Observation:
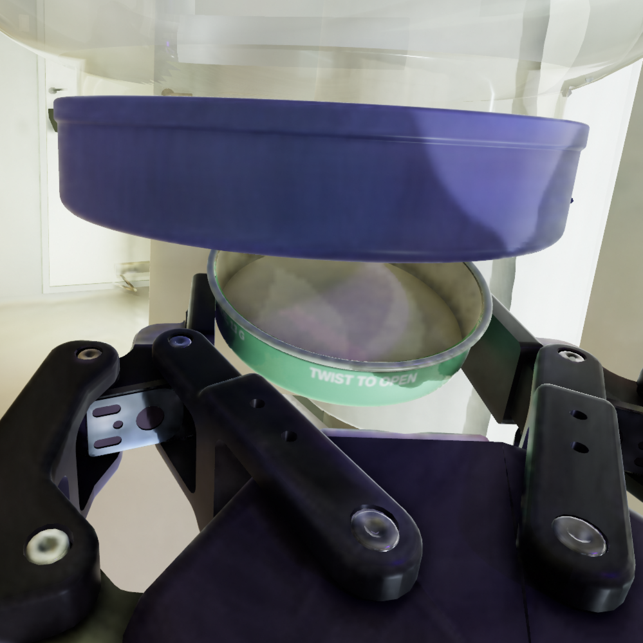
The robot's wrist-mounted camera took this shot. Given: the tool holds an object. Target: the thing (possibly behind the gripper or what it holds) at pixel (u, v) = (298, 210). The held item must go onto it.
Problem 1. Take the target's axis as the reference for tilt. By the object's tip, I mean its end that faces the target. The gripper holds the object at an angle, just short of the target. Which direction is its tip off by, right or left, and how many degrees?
Right, 3 degrees

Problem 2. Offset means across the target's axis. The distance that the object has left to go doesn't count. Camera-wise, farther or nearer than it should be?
Farther

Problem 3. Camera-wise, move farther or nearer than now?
Nearer

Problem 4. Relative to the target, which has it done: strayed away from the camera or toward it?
away

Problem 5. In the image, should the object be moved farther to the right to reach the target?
No

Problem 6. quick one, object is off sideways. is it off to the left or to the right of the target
to the right

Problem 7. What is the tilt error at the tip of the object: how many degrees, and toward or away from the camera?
20° toward the camera

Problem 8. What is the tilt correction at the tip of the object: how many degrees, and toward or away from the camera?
20° away from the camera
